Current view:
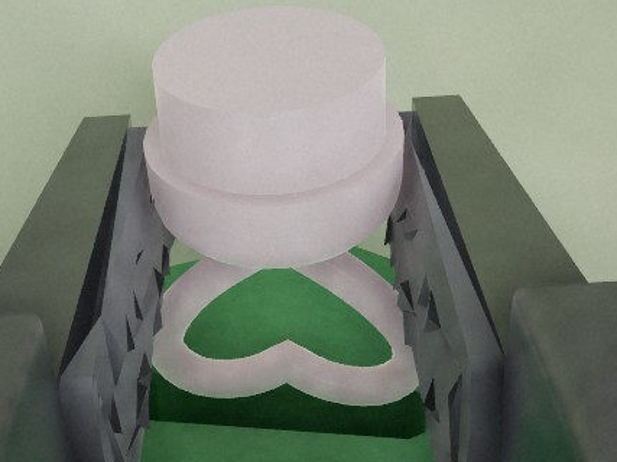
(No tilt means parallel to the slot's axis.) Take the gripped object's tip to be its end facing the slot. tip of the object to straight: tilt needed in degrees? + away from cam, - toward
-6°
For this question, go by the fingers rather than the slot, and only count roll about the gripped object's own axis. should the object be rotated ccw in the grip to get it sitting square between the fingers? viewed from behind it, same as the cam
yes
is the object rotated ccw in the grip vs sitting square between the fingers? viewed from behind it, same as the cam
no
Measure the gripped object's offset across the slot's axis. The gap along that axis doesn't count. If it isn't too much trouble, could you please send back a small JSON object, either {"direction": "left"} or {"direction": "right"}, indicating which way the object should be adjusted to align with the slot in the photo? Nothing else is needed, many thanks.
{"direction": "left"}
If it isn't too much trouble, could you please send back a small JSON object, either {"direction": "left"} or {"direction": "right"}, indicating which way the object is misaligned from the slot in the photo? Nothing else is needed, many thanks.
{"direction": "right"}
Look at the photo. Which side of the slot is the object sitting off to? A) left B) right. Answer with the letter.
B
